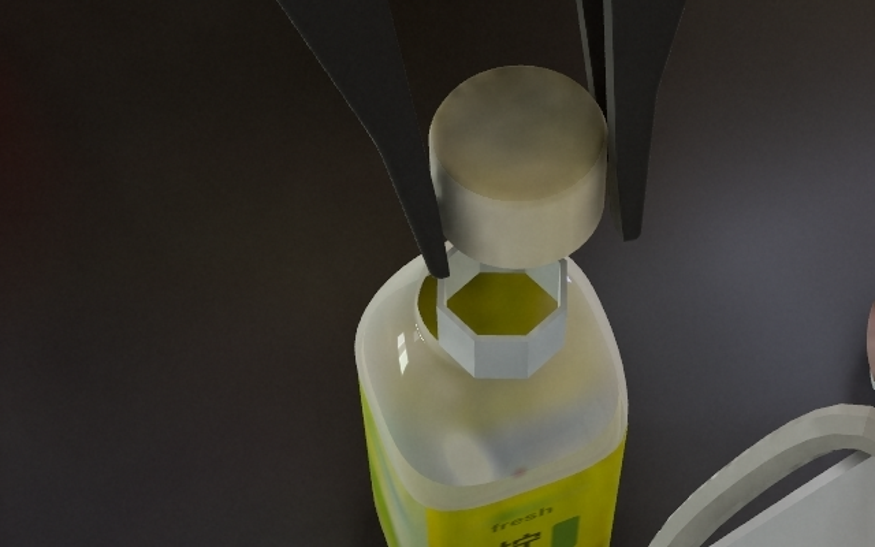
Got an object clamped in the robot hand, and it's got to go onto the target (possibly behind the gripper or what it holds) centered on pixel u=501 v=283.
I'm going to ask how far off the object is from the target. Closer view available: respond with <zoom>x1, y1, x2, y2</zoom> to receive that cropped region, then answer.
<zoom>360, 30, 680, 350</zoom>
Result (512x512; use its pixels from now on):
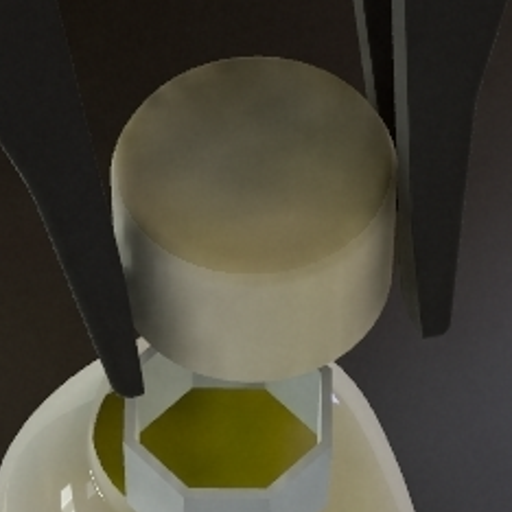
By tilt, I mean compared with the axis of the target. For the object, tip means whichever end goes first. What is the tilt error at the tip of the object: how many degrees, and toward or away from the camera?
6.4° toward the camera
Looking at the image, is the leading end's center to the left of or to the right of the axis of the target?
right
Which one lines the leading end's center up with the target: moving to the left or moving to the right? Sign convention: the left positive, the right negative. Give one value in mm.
3.2
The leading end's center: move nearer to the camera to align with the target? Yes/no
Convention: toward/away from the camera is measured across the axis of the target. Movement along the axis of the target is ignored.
yes
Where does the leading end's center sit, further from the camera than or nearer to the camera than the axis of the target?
further
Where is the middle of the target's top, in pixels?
(227, 405)
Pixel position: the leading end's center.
(254, 268)
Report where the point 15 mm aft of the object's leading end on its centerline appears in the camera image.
(253, 191)
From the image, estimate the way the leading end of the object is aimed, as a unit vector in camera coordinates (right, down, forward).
[0.04, 0.57, 0.82]
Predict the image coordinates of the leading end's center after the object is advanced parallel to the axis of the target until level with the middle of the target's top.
(252, 364)
